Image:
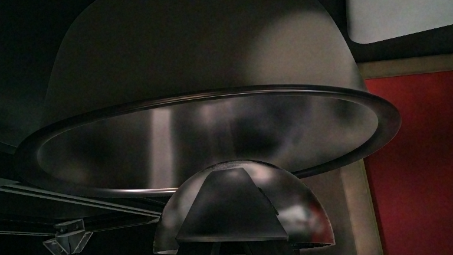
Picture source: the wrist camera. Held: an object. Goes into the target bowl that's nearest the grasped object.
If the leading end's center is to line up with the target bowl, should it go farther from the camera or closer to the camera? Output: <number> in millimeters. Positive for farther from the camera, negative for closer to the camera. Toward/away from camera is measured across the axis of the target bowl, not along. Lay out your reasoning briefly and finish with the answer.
Leading end at (239, 164), target bowl at (213, 160)
Gap along the axis ≈ 1.3 mm
Pushed straight in, it lands at (238, 161)
Its miss has a component of 3.3 px farther from the camera
Scale that way ≈ 0.65 px/mm
Offset = 3.3 / 0.65 = 5.1 mm
=> -5.1

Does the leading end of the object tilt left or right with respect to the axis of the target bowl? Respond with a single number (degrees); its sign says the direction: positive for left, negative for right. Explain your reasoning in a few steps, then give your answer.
Leading end at (239, 164)
10 mm back along its center line: (240, 192)
If it were straight, that would be at (242, 191)
The difference has a component of 2.1 px left
At about 2.81 px/mm, that's 2.1 / 2.81 = 0.7 mm
Its tail end leans asin(0.7 / 10) = 4° that way, so its leading end points right
=> -4

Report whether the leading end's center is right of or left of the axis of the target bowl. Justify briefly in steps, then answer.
Leading end at (239, 164), target bowl at (213, 160)
Gap along the axis ≈ 1.3 mm
Pushed straight in, it lands at (238, 161)
Its miss has a component of 25.0 px right
Scale that way ≈ 2.79 px/mm
Offset = 25.0 / 2.79 = 9.0 mm
=> right
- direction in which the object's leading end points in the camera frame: [-0.04, -0.95, 0.32]
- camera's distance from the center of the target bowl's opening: 15.0 cm
